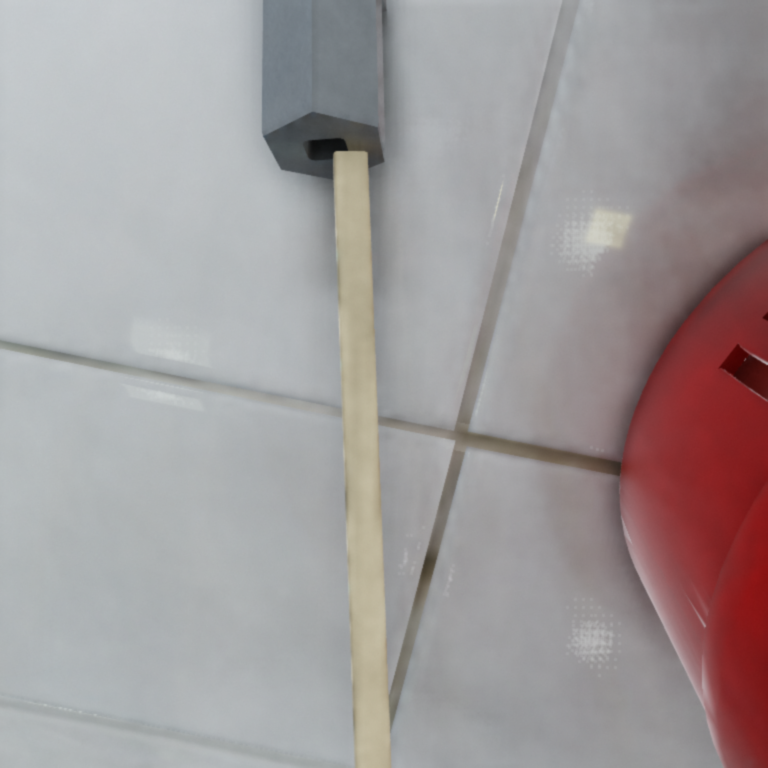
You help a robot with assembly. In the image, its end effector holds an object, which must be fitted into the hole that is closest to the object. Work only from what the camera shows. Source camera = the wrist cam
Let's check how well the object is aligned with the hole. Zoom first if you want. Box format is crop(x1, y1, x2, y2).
crop(210, 130, 490, 410)
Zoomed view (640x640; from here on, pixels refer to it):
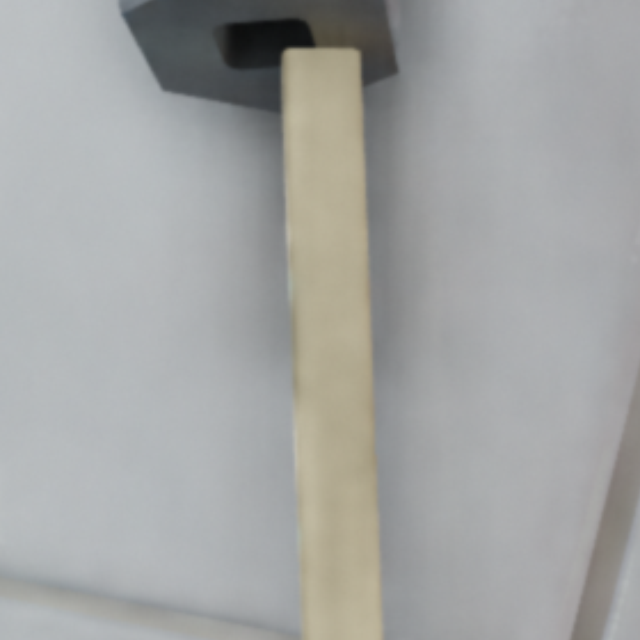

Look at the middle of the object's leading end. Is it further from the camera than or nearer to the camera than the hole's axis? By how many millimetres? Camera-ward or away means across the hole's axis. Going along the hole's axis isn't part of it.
Nearer, 0.4 mm

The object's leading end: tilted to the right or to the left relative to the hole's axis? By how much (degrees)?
Left, 1.4 deg

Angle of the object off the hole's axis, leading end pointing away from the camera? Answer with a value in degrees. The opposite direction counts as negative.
-8.6

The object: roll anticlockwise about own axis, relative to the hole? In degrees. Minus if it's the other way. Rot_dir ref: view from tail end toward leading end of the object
-12.8

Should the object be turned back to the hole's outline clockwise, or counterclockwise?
counterclockwise

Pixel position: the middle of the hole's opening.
(266,45)

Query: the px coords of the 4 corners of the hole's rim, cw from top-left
(208,25), (306,17), (320,63), (227,70)

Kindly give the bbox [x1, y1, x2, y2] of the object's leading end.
[280, 47, 361, 73]

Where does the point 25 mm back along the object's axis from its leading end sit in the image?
(336,497)

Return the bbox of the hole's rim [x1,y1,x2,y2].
[208, 17, 320, 70]

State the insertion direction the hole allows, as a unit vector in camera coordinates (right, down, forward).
[-0.02, -0.99, 0.15]

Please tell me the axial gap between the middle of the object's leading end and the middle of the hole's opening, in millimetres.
1.2 mm

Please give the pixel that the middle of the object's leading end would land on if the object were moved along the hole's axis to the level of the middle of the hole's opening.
(319,41)
